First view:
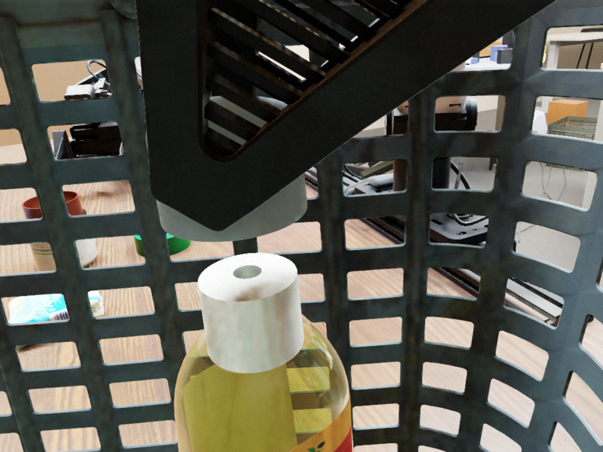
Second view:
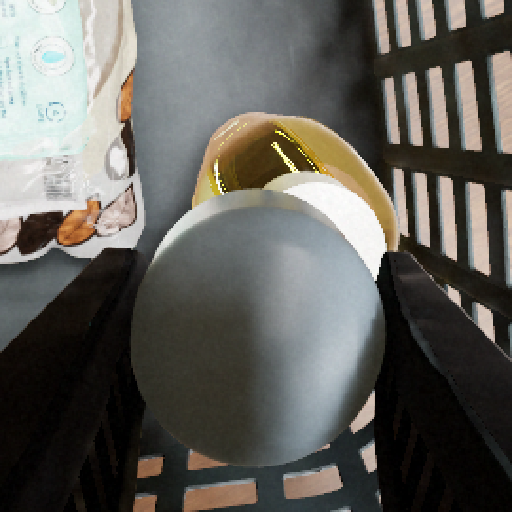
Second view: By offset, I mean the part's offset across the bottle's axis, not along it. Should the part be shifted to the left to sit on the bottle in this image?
No

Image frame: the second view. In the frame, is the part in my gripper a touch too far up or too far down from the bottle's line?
down

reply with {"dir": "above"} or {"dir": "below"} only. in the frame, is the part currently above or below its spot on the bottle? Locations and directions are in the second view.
{"dir": "below"}
